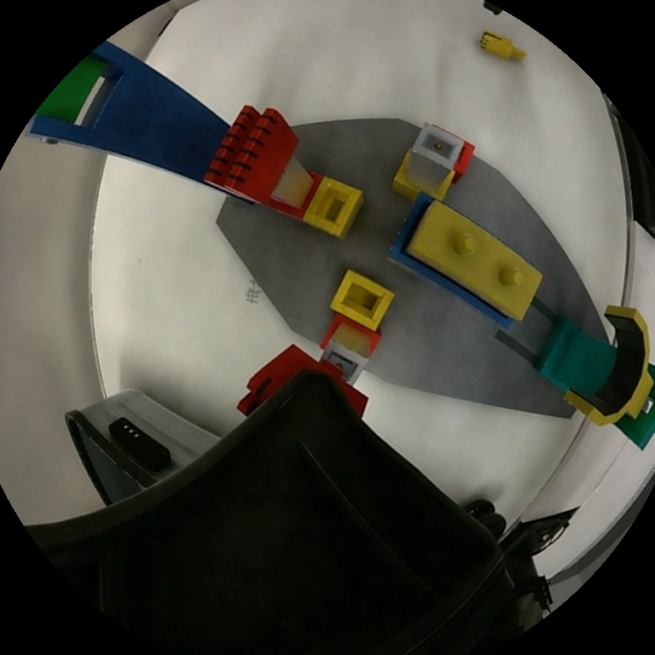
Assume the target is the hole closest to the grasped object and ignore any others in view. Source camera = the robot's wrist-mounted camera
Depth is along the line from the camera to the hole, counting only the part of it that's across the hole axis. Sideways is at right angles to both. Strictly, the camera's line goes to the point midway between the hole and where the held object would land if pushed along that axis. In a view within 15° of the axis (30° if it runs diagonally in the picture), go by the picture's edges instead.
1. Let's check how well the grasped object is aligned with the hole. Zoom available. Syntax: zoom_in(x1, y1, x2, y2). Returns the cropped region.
zoom_in(280, 310, 380, 410)
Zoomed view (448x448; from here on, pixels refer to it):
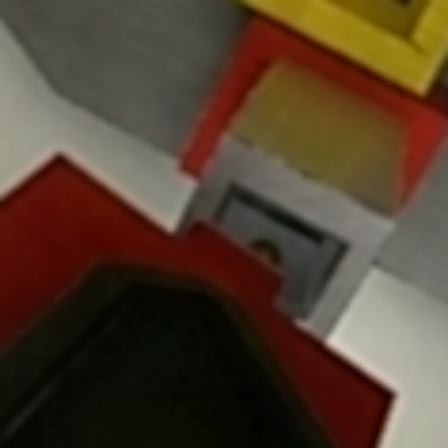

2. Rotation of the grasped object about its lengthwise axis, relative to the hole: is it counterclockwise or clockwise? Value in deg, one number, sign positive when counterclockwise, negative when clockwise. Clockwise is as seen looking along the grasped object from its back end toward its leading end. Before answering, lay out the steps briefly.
Across its leading end, its midline runs from [193, 226] to [279, 288]
Matched to the hole, that would run from [191, 230] to [281, 283]
So it's rolled about 6° clockwise
Answer: -6

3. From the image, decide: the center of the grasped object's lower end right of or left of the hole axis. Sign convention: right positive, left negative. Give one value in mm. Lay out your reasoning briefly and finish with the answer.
Leading end at [236, 257], hole at [269, 253]
Gap along the axis ≈ 1.3 mm
Pushed straight in, it lands at [238, 253]
Its miss has a component of 27.9 px left
Scale that way ≈ 8.7 px/mm
Offset = 27.9 / 8.7 = 3.2 mm
Answer: -3.2

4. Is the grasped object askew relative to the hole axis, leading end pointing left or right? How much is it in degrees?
Right, 5°

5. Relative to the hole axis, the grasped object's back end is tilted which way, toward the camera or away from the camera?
Away

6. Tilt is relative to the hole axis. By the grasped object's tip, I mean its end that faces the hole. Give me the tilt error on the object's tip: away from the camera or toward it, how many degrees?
Toward the camera, 7°

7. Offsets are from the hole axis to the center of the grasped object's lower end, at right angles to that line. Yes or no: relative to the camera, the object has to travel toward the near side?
Yes

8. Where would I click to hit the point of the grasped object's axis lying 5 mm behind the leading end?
[223, 276]

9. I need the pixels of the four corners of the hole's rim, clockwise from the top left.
[234, 185], [346, 245], [303, 318], [194, 259]

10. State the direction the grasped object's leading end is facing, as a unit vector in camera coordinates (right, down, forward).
[0.31, -0.28, 0.91]

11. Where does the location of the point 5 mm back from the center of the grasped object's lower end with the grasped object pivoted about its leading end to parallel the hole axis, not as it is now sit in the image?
[228, 274]

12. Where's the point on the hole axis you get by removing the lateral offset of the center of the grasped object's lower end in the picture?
[267, 257]

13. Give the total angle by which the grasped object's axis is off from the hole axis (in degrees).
8°
